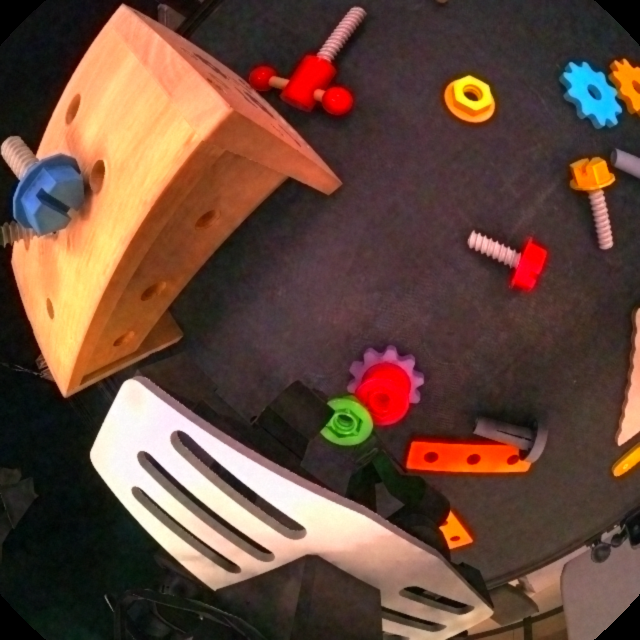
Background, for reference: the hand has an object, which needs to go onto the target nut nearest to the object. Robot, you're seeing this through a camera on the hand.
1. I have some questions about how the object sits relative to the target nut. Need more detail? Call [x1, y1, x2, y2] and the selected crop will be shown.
[280, 330, 450, 500]
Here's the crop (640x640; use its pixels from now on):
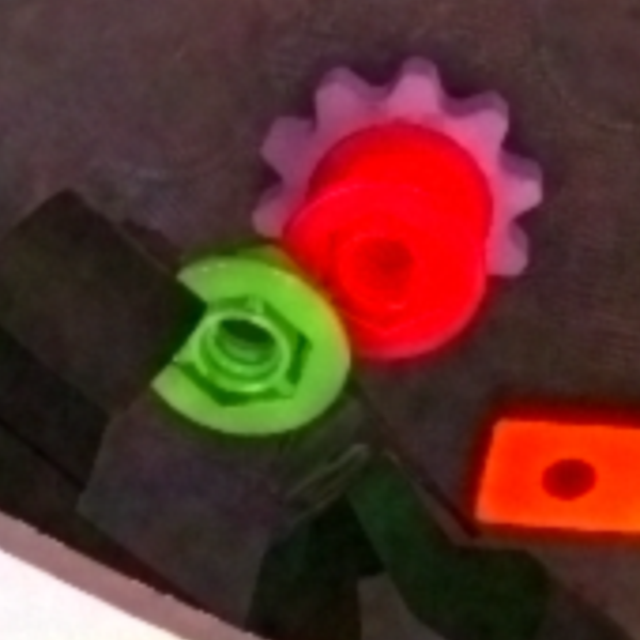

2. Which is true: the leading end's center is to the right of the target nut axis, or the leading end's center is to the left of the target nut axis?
left

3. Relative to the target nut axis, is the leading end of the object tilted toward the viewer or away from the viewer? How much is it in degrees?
away, 1°

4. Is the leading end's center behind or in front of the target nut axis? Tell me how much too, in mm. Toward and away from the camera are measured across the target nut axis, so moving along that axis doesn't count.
behind, 12.4 mm

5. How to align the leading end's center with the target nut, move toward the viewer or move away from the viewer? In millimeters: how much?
toward, 12.4 mm
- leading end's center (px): (253, 310)
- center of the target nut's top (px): (379, 275)
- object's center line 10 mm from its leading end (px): (242, 344)
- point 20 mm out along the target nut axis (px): (362, 344)
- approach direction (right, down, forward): [0.30, -0.26, 0.92]
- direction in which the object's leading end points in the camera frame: [0.26, -0.26, 0.93]
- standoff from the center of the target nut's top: 2.5 mm
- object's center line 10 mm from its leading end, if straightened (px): (239, 344)
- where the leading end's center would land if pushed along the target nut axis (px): (257, 302)
